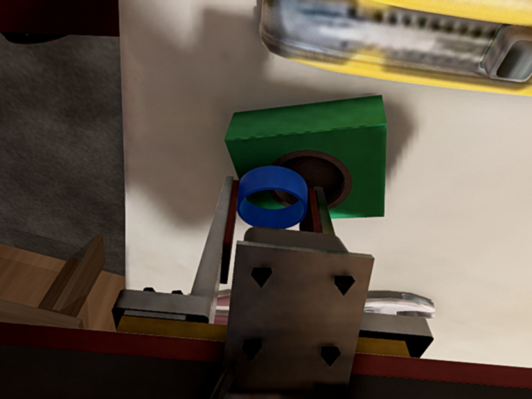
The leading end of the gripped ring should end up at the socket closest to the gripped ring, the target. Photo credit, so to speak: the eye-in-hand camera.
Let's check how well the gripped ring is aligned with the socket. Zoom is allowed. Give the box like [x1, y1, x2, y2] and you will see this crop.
[140, 0, 410, 270]
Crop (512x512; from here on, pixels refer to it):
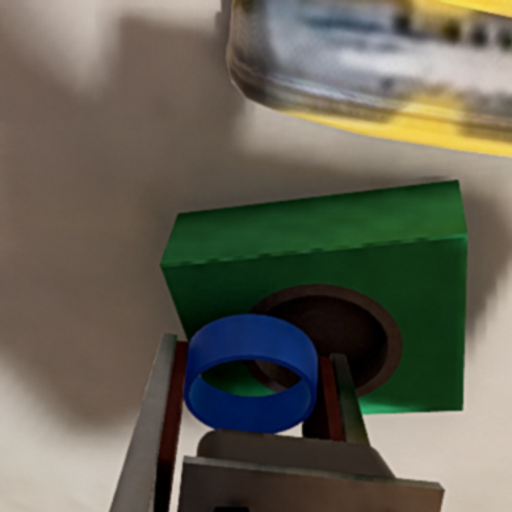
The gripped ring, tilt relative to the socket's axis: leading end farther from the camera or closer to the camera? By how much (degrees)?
Closer, 4 degrees
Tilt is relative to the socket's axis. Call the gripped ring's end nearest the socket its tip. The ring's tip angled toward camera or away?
toward
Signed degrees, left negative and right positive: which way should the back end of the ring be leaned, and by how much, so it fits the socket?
-6°
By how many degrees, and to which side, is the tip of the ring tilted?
6° to the left
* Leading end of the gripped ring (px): (251, 360)
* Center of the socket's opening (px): (318, 348)
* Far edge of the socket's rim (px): (310, 394)
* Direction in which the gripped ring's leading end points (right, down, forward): [0.04, -0.77, 0.63]
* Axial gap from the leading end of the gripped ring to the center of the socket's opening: 8.2 mm
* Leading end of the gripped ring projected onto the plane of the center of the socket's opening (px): (255, 337)
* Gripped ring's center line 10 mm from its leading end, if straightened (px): (245, 389)
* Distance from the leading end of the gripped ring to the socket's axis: 16.6 mm
